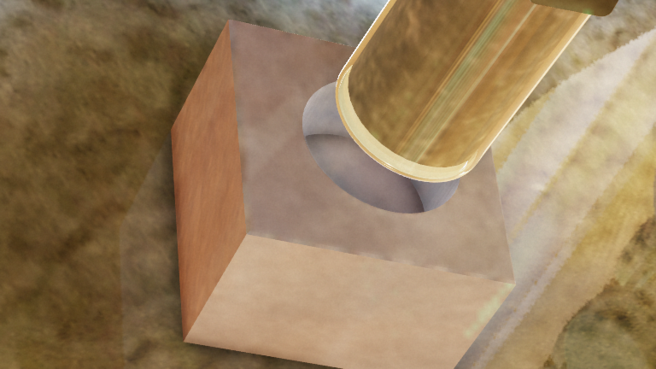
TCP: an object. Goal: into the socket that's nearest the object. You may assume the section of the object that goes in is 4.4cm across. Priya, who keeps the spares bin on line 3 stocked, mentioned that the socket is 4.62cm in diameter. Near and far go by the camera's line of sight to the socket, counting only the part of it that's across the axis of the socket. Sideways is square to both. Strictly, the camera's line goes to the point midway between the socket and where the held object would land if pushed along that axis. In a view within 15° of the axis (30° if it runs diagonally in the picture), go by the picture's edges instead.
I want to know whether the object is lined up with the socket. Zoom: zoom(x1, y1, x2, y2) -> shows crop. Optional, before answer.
zoom(250, 0, 550, 300)
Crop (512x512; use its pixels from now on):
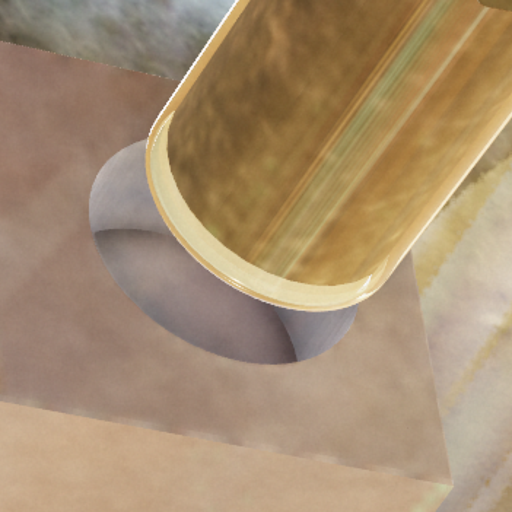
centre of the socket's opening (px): (225, 247)
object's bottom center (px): (264, 209)
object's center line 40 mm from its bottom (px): (384, 42)
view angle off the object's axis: 50°
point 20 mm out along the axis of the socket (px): (277, 165)
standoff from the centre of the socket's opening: 4.2 mm
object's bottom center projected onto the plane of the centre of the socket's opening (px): (253, 226)
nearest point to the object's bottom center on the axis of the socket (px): (236, 230)
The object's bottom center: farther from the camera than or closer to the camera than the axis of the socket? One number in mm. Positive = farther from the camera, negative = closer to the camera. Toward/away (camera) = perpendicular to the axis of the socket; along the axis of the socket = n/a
7.8
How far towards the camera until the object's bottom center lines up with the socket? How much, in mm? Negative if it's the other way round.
7.8
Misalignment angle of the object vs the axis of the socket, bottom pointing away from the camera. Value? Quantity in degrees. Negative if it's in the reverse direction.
-1
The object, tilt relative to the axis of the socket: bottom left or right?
left
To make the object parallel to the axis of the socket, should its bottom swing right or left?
right
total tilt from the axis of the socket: 3°
